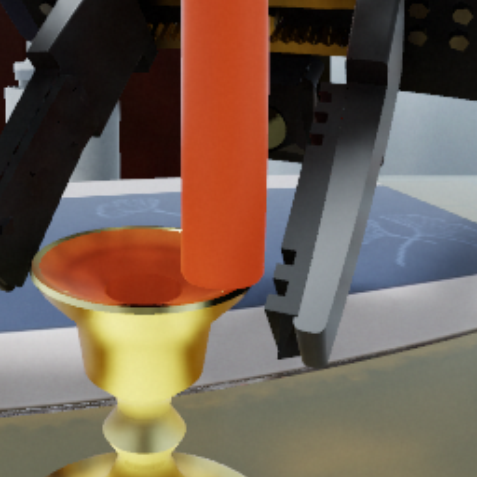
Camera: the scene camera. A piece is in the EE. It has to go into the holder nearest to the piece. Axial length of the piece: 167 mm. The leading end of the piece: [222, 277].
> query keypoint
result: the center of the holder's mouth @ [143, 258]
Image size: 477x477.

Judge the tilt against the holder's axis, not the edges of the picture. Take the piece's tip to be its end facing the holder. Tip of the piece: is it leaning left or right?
Right.
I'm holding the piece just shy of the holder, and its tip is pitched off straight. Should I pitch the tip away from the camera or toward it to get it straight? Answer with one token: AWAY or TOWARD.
AWAY
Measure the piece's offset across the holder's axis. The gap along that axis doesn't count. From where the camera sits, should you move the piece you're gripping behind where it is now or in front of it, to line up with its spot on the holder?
Behind
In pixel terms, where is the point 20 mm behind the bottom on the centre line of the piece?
[224, 132]
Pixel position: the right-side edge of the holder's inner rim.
[243, 261]
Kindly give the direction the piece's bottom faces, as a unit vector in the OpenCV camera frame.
[0.00, 0.97, 0.24]
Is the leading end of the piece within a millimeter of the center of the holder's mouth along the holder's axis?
Yes
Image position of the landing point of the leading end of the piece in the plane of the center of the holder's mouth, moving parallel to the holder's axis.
[222, 280]
